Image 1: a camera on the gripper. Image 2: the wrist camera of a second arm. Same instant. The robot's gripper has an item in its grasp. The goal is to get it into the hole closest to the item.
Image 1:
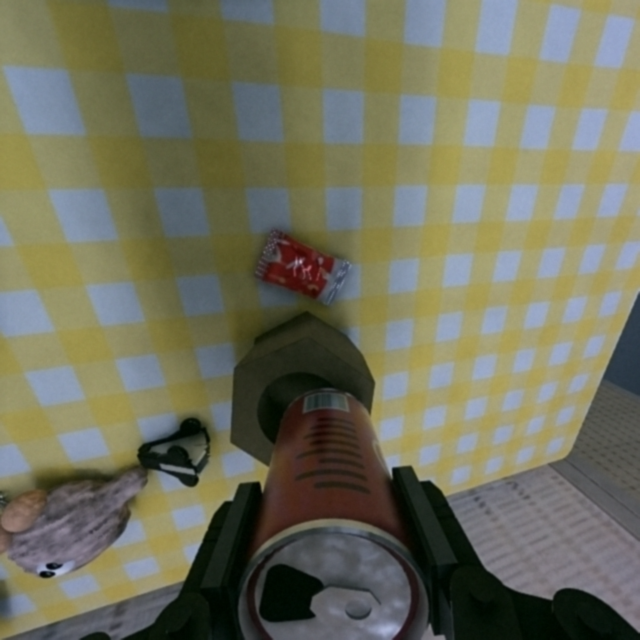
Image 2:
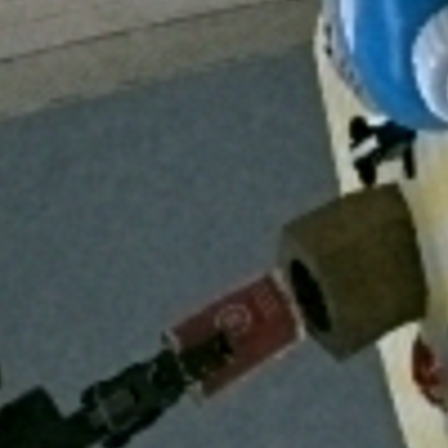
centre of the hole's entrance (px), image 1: (300, 413)
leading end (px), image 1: (326, 430)
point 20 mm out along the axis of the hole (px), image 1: (297, 432)
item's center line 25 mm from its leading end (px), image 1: (327, 459)
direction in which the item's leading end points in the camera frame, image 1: [0.00, -0.17, 0.99]
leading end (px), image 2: (284, 305)
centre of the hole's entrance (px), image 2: (309, 296)
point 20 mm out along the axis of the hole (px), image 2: (285, 310)
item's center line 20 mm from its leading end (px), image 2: (260, 320)
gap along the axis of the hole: 14.3 mm
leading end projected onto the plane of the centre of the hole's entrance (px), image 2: (301, 296)
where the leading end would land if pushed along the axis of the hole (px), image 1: (326, 416)
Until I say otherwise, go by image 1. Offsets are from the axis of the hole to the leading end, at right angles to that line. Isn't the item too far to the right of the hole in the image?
Yes
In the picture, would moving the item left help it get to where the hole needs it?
Yes
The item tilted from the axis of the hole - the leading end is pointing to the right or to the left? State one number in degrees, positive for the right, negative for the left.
-1
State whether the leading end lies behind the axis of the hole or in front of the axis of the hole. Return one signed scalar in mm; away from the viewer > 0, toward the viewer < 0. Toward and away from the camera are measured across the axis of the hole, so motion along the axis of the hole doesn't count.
0.7
